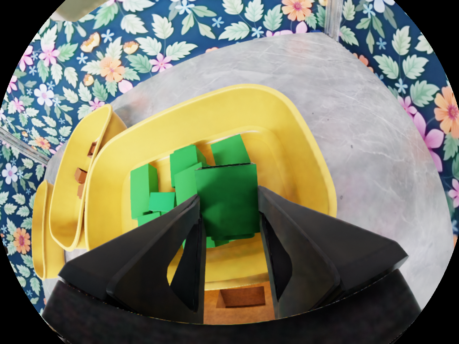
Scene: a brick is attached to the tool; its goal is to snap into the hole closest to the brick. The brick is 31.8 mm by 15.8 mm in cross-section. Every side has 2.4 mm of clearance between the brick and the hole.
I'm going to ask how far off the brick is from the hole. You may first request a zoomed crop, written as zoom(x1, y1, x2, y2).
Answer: zoom(130, 94, 380, 344)
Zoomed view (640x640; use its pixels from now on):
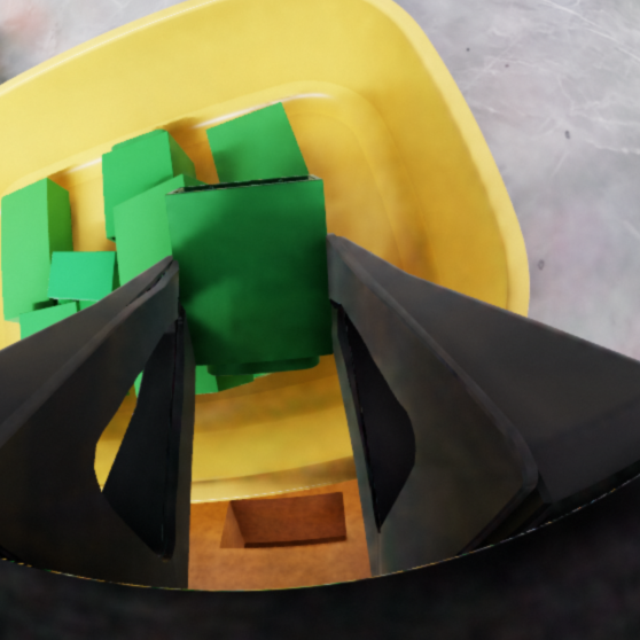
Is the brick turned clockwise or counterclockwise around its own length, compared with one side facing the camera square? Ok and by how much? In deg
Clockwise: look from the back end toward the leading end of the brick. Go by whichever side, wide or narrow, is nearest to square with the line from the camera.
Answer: 3° clockwise
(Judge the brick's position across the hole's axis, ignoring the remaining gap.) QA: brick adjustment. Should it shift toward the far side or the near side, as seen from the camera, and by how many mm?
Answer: Near side, 3 mm
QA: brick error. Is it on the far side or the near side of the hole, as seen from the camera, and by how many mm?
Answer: Far side, 3 mm
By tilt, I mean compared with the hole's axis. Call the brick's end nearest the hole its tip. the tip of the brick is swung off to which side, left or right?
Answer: left
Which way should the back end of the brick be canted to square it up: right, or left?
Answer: It should be canted left.
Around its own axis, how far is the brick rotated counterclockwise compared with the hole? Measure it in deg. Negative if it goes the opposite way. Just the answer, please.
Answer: 5
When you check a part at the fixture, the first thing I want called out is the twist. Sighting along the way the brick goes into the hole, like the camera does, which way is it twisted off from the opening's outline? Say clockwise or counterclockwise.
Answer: counterclockwise
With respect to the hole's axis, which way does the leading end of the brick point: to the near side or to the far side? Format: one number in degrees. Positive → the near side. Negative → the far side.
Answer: 0
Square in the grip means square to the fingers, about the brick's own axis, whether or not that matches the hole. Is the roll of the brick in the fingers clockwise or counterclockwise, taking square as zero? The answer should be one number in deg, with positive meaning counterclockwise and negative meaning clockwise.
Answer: 0
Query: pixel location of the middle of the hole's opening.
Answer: (283, 521)
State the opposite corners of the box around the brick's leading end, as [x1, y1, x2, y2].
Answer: [207, 349, 319, 377]
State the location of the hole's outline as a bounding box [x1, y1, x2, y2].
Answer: [219, 491, 347, 548]
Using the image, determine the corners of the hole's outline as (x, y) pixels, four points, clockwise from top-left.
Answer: (229, 500), (342, 491), (347, 540), (219, 548)
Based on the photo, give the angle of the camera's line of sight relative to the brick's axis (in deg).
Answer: 61
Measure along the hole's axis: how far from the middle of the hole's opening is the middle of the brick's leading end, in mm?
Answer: 57 mm
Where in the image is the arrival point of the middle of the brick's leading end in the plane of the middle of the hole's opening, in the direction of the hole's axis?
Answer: (296, 512)
